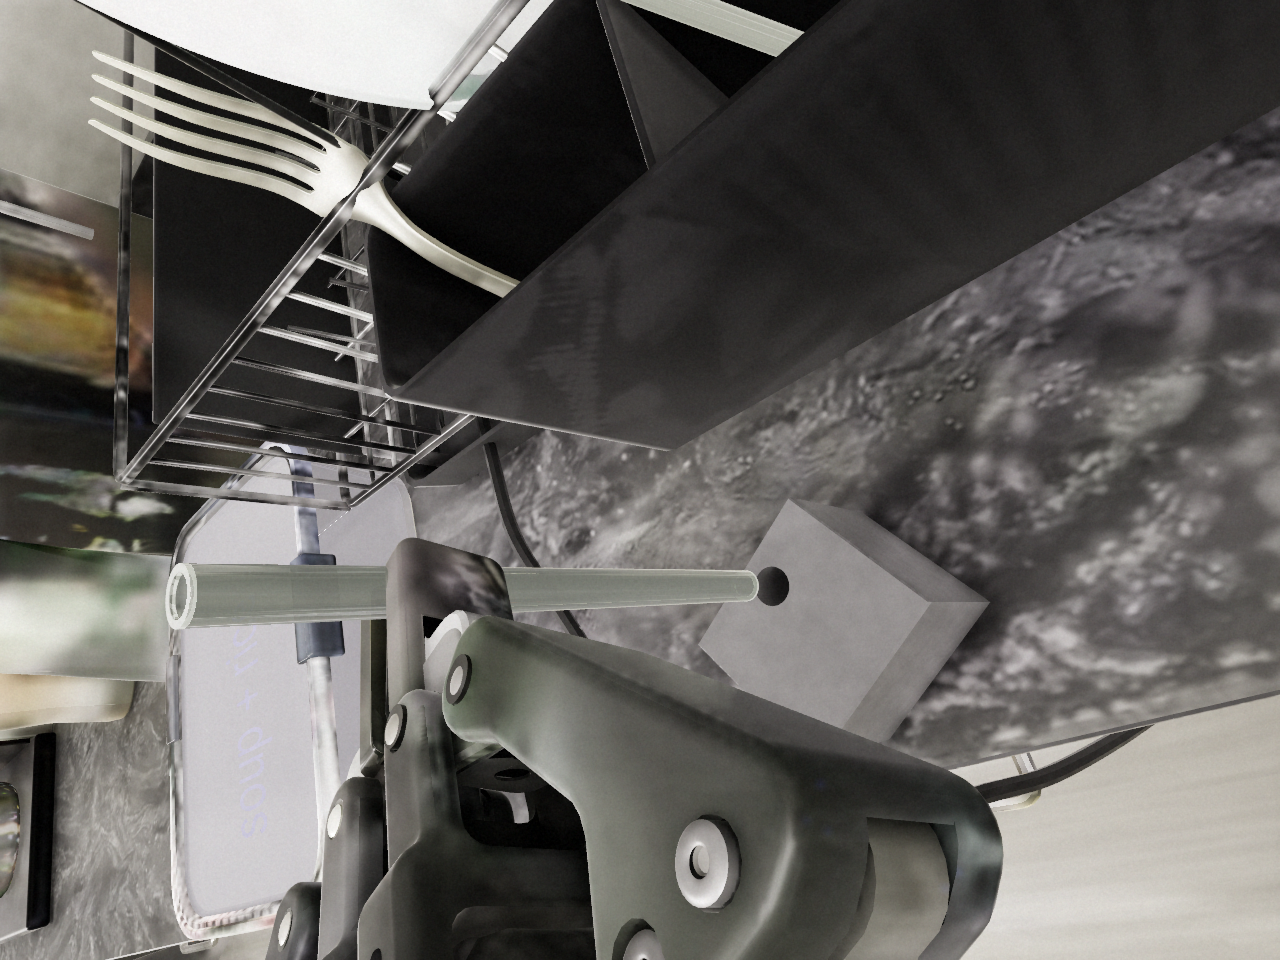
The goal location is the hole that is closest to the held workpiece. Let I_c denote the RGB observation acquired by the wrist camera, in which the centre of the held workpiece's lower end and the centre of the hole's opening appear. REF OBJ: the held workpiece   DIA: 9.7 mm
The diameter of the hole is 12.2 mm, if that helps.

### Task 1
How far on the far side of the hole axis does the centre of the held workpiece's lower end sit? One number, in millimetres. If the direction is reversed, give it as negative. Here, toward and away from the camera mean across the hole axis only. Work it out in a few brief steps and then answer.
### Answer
Leading end at [745, 585], hole at [771, 586]
Gap along the axis ≈ 2.6 mm
Pushed straight in, it lands at [749, 585]
Its miss has a component of 22.1 px farther from the camera
Scale that way ≈ 2.74 px/mm
Offset = 22.1 / 2.74 = 8.1 mm
So: 8.1
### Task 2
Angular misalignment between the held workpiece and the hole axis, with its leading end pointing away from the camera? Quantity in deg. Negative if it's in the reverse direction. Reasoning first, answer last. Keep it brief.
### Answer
If it were straight, the held workpiece would be seen about 33° from end-on
It's seen about 31° from end-on
Its tail end leans 33 - 31 = 2° closer to the camera, so its leading end points farther from the camera
So: 2
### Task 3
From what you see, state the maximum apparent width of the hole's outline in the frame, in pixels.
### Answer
40
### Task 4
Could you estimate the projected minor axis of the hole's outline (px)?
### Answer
34
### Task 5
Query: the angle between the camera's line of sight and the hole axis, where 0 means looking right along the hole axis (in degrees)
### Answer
31
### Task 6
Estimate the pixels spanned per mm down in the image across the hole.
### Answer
3.2
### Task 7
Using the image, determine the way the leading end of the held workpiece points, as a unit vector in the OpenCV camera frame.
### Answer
[0.64, 0.10, 0.76]
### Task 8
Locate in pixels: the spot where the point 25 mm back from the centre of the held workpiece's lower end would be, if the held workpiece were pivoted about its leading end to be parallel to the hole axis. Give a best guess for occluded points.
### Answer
[698, 584]
